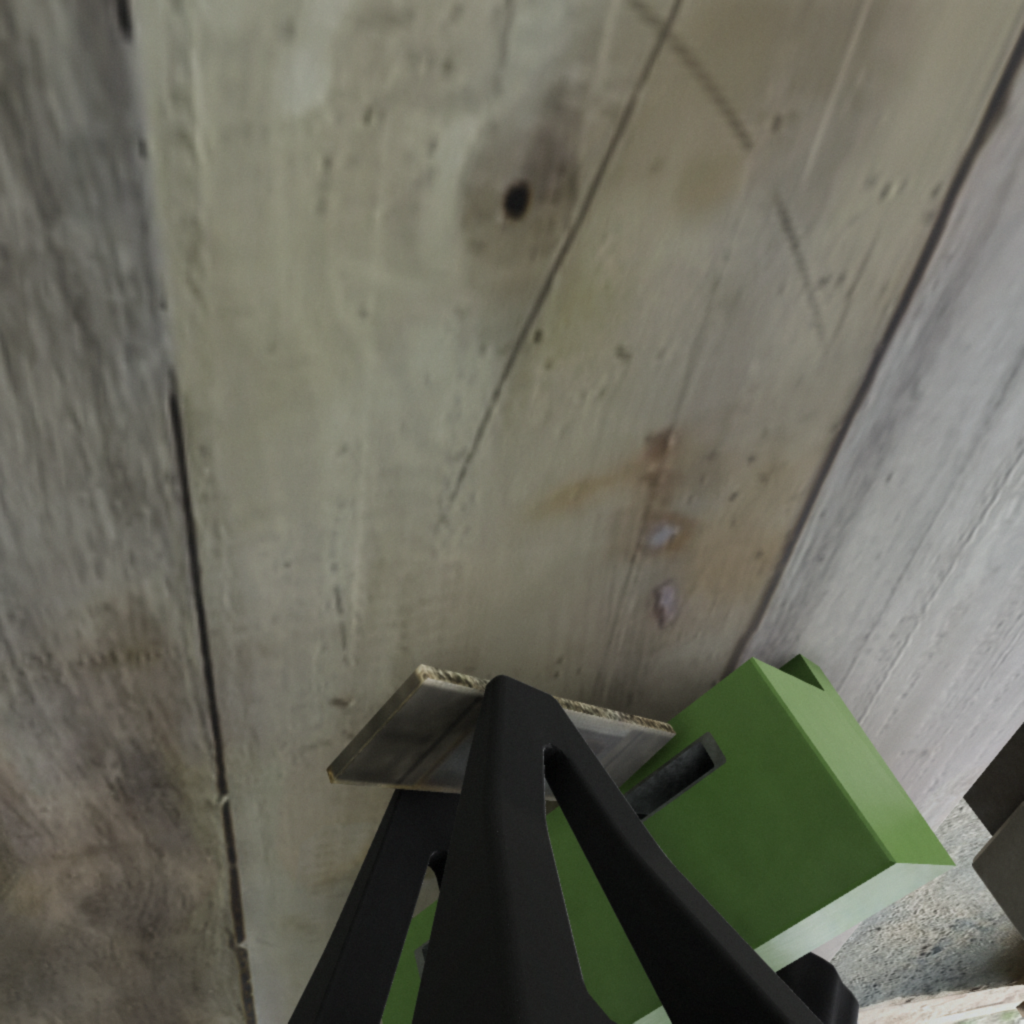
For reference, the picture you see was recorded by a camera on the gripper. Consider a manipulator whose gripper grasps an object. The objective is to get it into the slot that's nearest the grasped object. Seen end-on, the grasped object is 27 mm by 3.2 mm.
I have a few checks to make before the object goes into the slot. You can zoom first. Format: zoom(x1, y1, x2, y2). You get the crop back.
zoom(260, 434, 850, 1024)
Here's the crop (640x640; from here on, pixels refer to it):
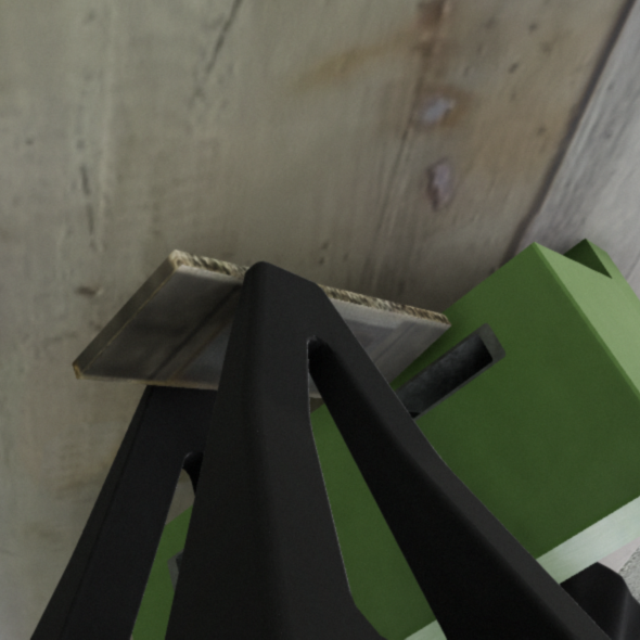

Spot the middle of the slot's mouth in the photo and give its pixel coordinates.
[433, 384]

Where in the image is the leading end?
[406, 358]

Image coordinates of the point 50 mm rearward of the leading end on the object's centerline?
[260, 336]

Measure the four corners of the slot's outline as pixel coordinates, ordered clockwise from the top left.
[377, 407], [477, 332], [493, 360], [389, 435]

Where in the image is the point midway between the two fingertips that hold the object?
[233, 327]

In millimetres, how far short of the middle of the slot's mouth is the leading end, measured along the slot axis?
4 mm

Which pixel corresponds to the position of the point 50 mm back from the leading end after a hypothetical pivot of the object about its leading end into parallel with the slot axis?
[258, 329]

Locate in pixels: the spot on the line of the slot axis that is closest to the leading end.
[423, 383]

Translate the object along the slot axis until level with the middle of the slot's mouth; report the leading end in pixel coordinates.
[417, 360]

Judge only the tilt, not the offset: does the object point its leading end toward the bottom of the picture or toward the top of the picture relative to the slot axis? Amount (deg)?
Up, 1 degree

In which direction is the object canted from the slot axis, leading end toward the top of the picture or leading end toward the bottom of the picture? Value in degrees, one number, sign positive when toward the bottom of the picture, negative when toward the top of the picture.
-1

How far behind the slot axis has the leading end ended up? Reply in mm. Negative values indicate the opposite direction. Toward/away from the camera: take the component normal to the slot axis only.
5

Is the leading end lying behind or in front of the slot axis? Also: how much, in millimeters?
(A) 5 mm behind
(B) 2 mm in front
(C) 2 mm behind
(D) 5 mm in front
A

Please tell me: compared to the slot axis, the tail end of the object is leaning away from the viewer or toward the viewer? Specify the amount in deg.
Toward, 1 degree

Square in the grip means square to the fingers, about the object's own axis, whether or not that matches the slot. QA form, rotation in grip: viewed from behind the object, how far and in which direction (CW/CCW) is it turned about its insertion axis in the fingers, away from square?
9° CCW

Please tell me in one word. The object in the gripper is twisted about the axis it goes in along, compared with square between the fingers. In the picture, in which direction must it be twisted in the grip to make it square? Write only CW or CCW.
CW

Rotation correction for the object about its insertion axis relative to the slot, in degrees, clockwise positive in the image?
+5

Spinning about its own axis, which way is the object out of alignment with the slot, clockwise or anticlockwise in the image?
It's out anticlockwise.
